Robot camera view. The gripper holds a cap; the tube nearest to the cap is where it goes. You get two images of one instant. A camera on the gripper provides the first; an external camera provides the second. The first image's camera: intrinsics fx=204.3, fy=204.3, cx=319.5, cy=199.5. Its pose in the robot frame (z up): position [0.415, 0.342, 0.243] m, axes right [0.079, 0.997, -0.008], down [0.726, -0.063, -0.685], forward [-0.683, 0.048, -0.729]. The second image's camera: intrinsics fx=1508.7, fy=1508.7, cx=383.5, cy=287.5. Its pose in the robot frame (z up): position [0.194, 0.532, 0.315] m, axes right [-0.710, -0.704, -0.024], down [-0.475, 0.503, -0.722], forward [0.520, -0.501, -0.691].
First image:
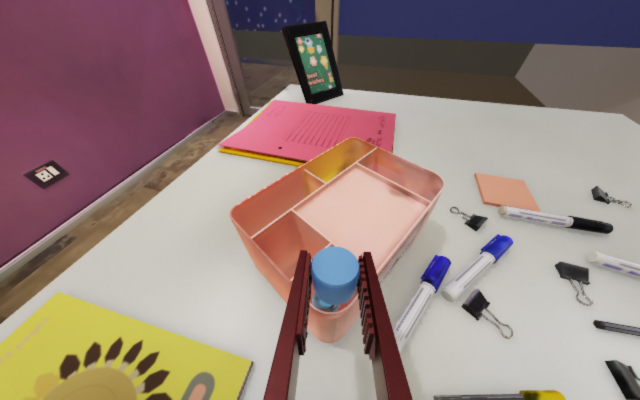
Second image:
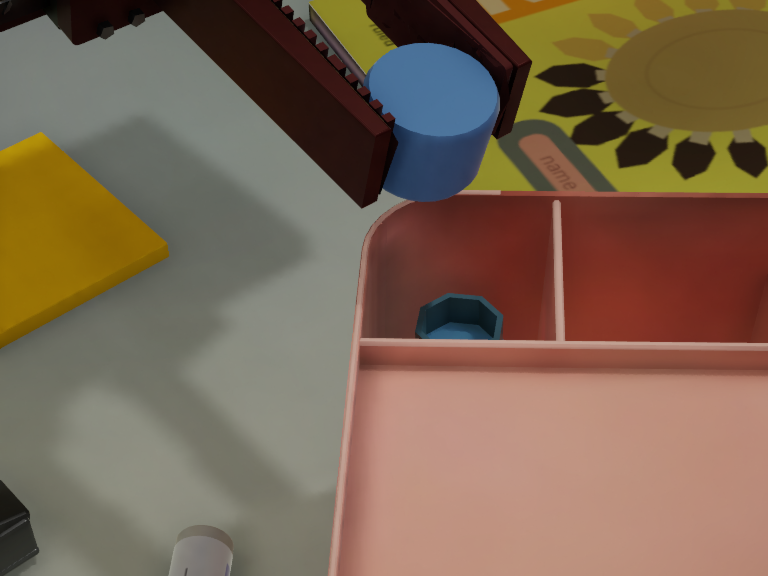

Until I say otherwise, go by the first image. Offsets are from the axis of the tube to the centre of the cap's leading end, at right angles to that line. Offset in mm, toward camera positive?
8.8 mm

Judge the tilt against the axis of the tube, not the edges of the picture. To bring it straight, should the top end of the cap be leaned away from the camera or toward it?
Lean it 12 degrees toward the camera.

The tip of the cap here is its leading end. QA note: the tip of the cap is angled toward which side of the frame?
Right
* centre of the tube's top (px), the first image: (326,295)
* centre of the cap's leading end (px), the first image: (334,286)
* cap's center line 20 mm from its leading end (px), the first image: (335,265)
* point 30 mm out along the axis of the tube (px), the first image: (327,280)
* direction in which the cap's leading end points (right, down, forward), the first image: [0.02, 0.82, 0.57]
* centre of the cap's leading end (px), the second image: (418,158)
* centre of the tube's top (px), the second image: (459,323)
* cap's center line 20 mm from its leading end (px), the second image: (432,91)
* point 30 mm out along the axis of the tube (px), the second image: (460,225)
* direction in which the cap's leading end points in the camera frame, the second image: [-0.12, 0.60, 0.79]
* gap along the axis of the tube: 44.8 mm
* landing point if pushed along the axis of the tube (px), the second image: (420,309)
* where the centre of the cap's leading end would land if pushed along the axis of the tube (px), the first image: (331,307)
